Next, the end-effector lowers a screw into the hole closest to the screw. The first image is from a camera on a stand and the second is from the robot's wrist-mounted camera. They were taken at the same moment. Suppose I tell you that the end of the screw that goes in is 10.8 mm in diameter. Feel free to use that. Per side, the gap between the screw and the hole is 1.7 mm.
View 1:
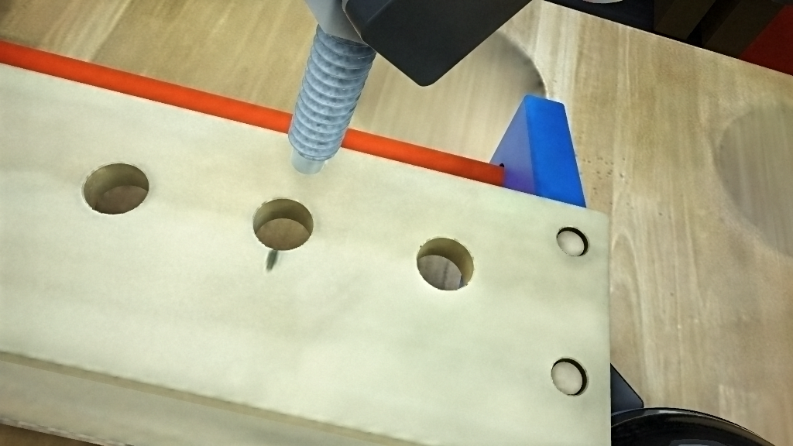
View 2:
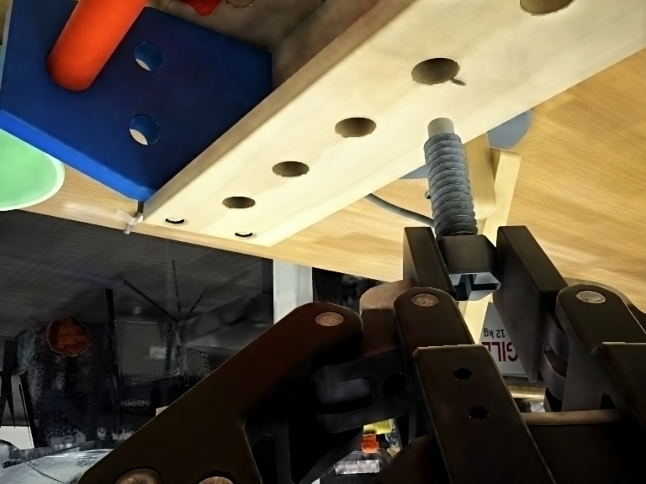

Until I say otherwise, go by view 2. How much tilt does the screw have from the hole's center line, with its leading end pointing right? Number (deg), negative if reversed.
-2

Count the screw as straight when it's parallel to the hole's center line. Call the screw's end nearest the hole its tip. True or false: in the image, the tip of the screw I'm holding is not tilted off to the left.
False

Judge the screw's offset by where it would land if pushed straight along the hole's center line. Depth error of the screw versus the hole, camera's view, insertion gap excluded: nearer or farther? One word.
nearer

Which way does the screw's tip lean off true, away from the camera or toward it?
Away

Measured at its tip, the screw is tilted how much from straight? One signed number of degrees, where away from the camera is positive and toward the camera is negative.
+10°
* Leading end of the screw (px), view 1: [306, 162]
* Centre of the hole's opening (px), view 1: [283, 223]
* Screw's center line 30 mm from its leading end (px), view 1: [340, 58]
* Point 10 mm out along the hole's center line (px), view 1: [284, 201]
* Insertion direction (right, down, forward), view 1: [-0.17, 0.49, 0.85]
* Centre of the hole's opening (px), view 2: [435, 72]
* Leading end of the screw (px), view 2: [440, 124]
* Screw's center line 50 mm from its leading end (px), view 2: [464, 283]
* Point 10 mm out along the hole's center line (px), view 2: [438, 101]
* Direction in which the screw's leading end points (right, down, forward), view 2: [-0.03, -0.87, 0.49]
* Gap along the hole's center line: 21.0 mm
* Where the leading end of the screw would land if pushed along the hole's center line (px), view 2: [433, 61]
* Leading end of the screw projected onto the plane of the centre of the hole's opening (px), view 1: [302, 211]
